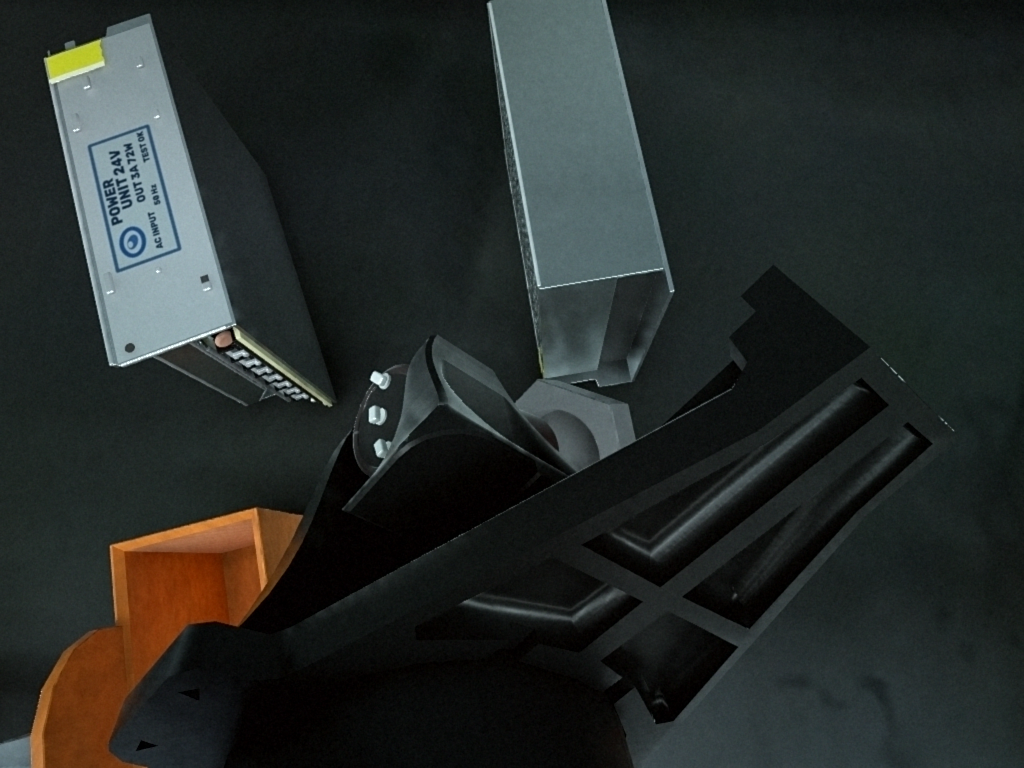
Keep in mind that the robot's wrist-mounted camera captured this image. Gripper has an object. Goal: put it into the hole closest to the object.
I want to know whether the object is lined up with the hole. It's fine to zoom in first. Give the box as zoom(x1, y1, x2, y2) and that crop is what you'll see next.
zoom(360, 330, 710, 680)
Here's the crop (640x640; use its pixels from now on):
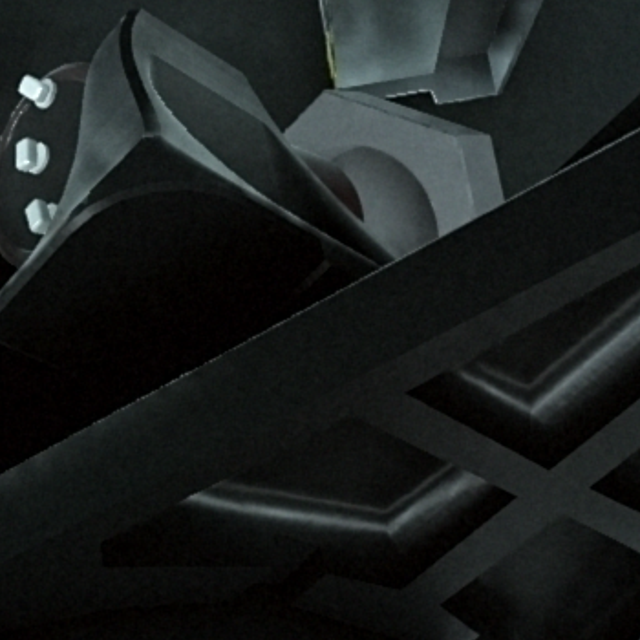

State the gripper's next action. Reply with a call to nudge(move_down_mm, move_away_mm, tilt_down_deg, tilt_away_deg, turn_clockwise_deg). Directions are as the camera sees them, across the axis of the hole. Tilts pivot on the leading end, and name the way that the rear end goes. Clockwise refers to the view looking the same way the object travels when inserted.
nudge(0.4, 3.4, 18, -12, 0)
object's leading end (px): (298, 243)
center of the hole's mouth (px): (351, 237)
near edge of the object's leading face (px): (368, 225)
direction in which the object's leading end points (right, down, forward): [0.67, 0.30, 0.68]
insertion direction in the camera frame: [0.49, 0.03, 0.87]
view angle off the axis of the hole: 26°

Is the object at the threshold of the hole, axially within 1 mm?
no
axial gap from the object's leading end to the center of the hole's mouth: 26.8 mm
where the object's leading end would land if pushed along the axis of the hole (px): (368, 231)
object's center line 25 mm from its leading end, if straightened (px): (214, 257)
